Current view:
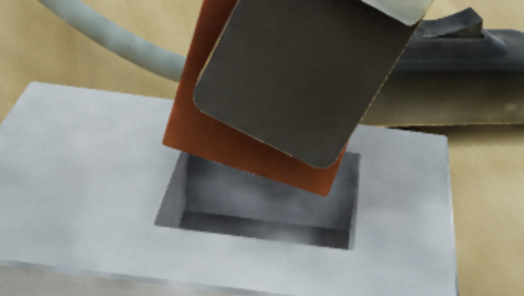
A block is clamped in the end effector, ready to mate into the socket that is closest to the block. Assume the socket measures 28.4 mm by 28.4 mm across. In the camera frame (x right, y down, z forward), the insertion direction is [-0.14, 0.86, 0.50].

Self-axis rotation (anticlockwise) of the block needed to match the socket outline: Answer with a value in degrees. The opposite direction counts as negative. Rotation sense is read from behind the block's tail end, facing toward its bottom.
1

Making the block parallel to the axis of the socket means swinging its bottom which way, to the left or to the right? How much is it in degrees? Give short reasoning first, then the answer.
Bottom at [255, 134]
10 mm back along its center line: [274, 79]
If it were straight, that would be at [260, 76]
The difference has a component of 13.6 px to the right
At about 6.62 px/mm, that's 13.6 / 6.62 = 2.1 mm
Its tail end leans asin(2.1 / 10) = 12° that way, so its bottom points to the left
=> Right, 12°

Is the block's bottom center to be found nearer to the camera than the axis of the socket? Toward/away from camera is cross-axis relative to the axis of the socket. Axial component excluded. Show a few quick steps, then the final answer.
Bottom at [255, 134], socket at [265, 186]
Gap along the axis ≈ 4.4 mm
Pushed straight in, it lands at [253, 159]
Its miss has a component of 26.6 px further from the camera
Scale that way ≈ 3.28 px/mm
Offset = 26.6 / 3.28 = 8.1 mm
=> No
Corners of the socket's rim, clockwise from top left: [188, 131], [361, 153], [354, 250], [153, 225]
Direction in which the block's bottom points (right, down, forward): [-0.34, 0.83, 0.45]
